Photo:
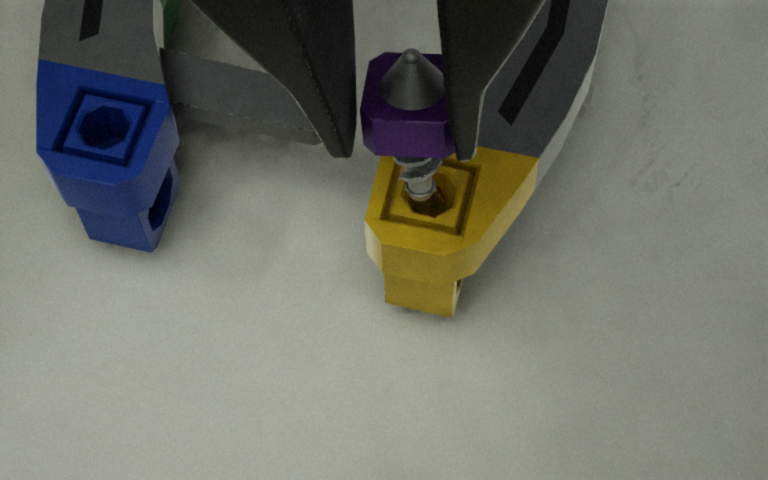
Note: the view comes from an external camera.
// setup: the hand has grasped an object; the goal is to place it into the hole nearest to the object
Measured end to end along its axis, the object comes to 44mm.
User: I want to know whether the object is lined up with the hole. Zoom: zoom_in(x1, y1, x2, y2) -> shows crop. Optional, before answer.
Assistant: zoom_in(300, 100, 500, 300)
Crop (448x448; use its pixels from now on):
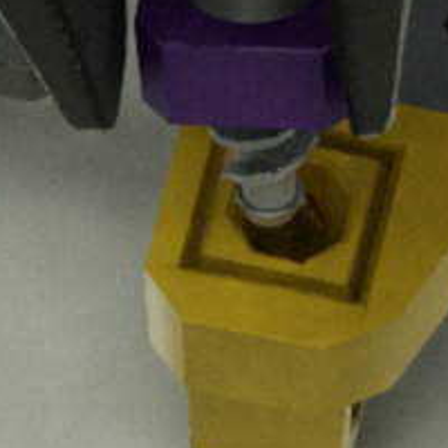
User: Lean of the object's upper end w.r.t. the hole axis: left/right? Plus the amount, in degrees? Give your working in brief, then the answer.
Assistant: Lower end at [270, 209]
20 mm back along its center line: [261, 74]
If it were straight, that would be at [271, 106]
The difference has a component of 10.3 px left
At about 10.24 px/mm, that's 10.3 / 10.24 = 1.0 mm
Its upper end leans asin(1.0 / 20) = 3° that way, so its lower end points right
Answer: 3 degrees left
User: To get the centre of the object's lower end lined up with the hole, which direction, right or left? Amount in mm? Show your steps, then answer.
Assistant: Lower end at [270, 209], hole at [292, 206]
Gap along the axis ≈ 7.3 mm
Pushed straight in, it lands at [270, 244]
Its miss has a component of 21.0 px left
Scale that way ≈ 9.48 px/mm
Offset = 21.0 / 9.48 = 2.2 mm
Answer: 2.2 mm right
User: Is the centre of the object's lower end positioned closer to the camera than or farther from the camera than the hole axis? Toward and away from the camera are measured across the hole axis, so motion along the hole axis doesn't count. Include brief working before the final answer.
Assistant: Lower end at [270, 209], hole at [292, 206]
Gap along the axis ≈ 7.3 mm
Pushed straight in, it lands at [270, 244]
Its miss has a component of 39.0 px closer to the camera
Scale that way ≈ 8.21 px/mm
Offset = 39.0 / 8.21 = 4.8 mm
Answer: closer
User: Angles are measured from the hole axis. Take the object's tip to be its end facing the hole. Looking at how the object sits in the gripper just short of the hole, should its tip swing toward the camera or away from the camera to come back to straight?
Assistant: Its tip should swing 11° away from the camera.
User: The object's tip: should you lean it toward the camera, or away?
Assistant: away
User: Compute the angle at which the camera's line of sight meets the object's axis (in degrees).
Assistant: 42
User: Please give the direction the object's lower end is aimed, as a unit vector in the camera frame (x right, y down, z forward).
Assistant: [0.07, 0.64, 0.77]
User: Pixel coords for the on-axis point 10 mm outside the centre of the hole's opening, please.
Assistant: [292, 156]
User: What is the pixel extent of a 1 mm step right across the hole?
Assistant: 9.4
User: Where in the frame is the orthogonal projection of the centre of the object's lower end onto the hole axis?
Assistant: [292, 170]
